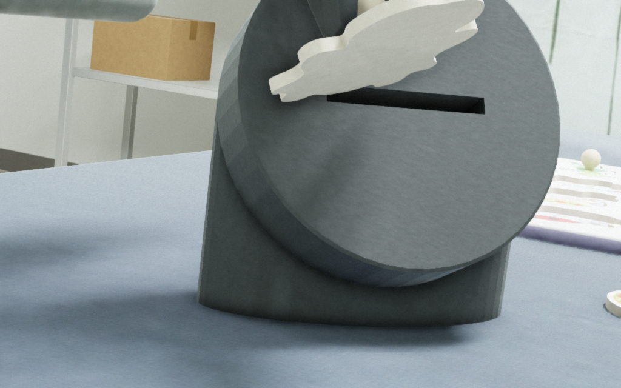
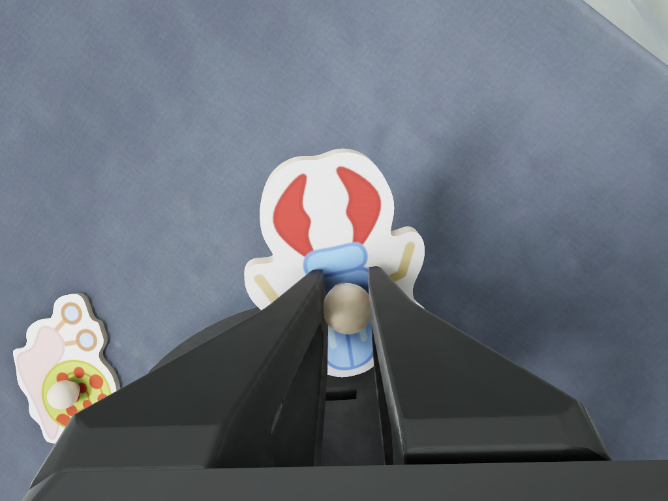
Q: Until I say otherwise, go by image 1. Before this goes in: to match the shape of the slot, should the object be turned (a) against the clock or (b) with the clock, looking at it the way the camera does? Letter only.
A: b

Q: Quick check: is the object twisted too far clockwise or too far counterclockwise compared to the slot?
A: counterclockwise

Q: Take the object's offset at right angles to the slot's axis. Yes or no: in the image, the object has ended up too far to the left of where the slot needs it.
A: Yes

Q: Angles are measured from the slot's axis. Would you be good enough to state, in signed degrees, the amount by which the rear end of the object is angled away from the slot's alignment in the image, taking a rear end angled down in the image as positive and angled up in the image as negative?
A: +2°

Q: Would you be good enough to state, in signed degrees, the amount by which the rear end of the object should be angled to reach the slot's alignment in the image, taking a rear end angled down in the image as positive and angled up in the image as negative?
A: -2°

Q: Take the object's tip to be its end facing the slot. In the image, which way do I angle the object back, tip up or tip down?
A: Tip down

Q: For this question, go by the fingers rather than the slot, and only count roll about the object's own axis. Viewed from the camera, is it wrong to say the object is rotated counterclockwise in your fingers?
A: No

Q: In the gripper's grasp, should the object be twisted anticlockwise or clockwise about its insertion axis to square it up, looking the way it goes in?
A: Clockwise
